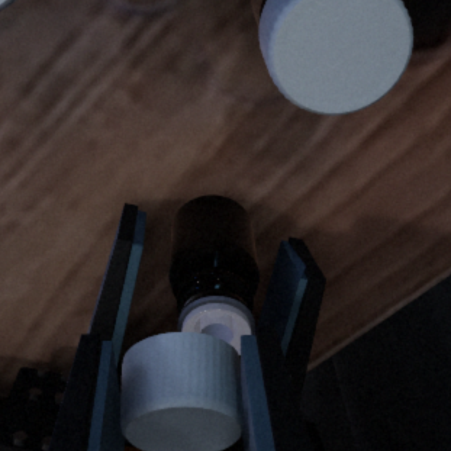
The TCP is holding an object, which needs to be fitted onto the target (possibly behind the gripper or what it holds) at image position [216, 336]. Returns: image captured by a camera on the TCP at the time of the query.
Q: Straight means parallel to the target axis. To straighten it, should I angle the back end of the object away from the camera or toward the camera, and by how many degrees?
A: Toward the camera, 16 degrees
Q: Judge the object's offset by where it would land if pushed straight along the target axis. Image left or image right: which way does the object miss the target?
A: Image left
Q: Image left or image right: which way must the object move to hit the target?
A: Image right
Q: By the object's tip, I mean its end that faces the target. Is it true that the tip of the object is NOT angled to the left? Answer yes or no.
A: no
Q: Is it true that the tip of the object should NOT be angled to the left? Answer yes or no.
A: yes
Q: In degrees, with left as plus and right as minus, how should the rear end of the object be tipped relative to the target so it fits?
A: +2°
